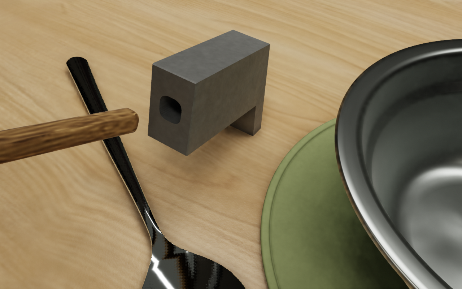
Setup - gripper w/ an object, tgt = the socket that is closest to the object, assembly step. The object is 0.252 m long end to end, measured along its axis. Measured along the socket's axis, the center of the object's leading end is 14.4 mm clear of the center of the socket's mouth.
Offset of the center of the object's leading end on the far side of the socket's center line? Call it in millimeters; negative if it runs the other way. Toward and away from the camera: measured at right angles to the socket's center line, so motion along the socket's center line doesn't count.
3
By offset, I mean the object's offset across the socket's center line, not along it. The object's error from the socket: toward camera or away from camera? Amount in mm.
Away from camera, 3 mm.
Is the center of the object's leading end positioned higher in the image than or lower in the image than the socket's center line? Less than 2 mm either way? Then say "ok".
Higher
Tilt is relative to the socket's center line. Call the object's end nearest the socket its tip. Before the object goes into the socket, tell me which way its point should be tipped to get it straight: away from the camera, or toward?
Toward
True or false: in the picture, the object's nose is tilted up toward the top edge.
False
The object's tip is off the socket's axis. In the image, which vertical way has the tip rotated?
Down
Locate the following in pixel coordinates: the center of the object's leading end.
(130, 119)
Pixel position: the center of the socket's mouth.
(170, 109)
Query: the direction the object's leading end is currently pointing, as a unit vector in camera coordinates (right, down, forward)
[0.49, -0.20, 0.85]
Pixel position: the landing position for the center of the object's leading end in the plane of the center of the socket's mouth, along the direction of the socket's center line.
(159, 104)
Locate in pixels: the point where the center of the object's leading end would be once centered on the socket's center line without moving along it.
(141, 126)
